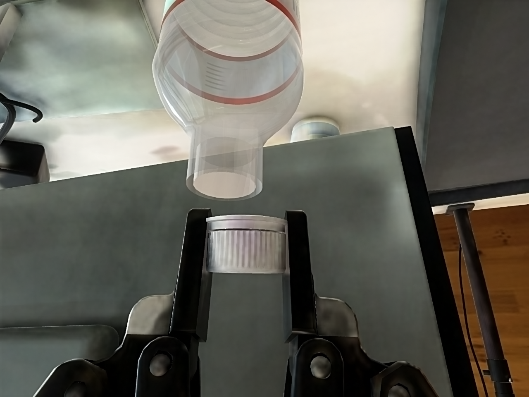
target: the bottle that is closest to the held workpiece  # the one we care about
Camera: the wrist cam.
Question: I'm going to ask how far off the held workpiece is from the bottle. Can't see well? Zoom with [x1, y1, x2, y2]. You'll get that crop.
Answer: [170, 120, 360, 310]
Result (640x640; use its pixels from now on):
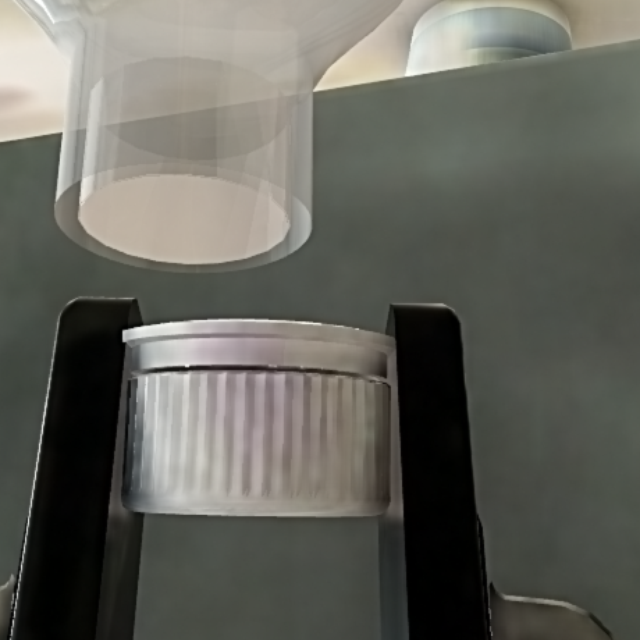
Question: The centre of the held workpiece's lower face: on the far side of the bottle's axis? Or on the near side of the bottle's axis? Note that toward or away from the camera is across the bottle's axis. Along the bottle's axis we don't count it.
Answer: Near side
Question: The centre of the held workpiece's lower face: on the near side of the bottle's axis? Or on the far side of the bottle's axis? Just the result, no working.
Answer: Near side
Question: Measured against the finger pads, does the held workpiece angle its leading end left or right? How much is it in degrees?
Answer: 0°
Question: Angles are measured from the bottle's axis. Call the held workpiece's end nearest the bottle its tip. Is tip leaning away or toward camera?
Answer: toward
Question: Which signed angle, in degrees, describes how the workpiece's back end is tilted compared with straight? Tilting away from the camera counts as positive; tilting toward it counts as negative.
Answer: +12°
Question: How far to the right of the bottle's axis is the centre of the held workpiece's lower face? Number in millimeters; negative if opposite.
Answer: 7.9
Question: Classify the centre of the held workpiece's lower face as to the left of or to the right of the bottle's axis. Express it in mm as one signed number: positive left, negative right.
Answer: -7.9
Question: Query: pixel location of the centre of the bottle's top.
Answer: (184, 223)
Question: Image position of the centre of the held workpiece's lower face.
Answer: (259, 337)
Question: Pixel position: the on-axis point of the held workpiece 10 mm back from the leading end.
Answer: (256, 442)
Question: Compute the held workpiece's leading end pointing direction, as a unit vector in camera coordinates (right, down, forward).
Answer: [0.02, -0.98, 0.20]
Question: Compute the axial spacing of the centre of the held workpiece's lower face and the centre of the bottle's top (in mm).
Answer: 14.3
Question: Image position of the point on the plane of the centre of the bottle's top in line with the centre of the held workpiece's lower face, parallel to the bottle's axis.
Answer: (262, 203)
